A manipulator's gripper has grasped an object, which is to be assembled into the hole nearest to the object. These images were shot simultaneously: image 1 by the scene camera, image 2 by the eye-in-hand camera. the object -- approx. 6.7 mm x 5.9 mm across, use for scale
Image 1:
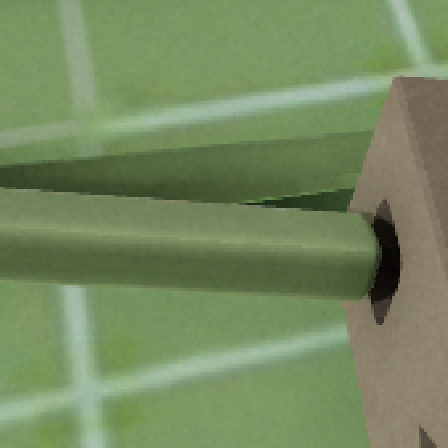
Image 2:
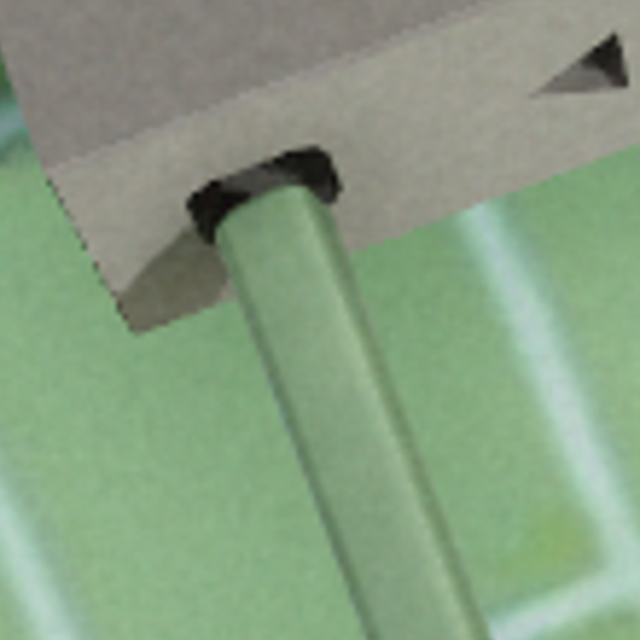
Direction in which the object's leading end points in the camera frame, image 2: [-0.34, -0.88, 0.35]
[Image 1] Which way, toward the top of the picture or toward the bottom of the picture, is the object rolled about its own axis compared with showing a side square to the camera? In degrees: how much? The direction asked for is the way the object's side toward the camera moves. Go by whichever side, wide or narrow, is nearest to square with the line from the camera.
Down, 33 degrees
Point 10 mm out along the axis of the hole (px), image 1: [267, 259]
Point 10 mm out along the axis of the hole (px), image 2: [316, 337]
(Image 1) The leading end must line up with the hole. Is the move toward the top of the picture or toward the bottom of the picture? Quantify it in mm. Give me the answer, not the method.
0 mm
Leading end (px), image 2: [268, 213]
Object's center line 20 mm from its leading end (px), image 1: [133, 243]
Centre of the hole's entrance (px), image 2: [265, 197]
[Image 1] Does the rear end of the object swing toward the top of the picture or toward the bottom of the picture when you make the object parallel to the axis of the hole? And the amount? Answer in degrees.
Down, 2 degrees
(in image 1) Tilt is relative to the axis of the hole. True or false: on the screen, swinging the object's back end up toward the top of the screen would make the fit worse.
True
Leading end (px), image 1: [368, 258]
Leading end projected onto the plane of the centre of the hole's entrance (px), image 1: [382, 258]
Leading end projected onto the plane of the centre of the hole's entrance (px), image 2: [262, 196]
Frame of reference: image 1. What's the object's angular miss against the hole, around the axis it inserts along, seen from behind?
13 degrees counterclockwise
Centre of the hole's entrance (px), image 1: [381, 261]
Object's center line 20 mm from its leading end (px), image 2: [372, 487]
